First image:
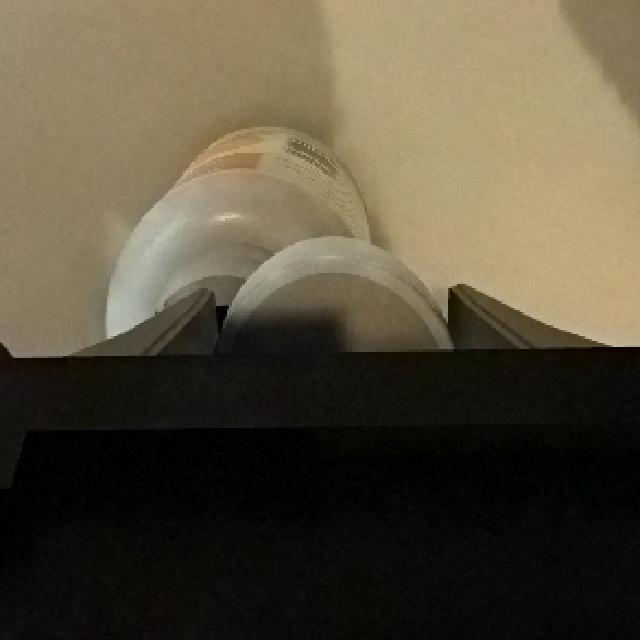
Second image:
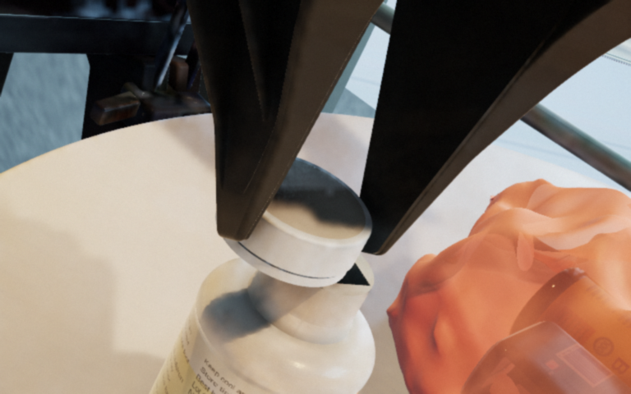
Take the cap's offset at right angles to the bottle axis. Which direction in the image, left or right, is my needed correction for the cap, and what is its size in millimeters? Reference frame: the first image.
Left, 18.5 mm

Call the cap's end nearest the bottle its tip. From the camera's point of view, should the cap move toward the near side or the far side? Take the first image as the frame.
Toward the far side.

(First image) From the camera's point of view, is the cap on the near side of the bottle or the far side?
The near side.
